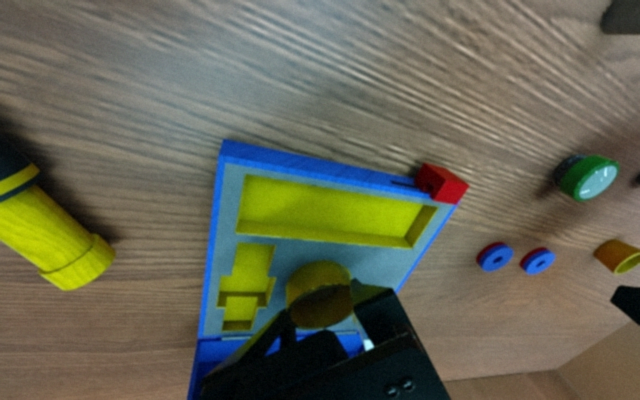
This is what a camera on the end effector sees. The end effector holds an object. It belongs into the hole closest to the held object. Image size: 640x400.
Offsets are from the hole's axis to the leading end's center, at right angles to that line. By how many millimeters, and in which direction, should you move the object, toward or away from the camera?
12.6 mm away from the camera
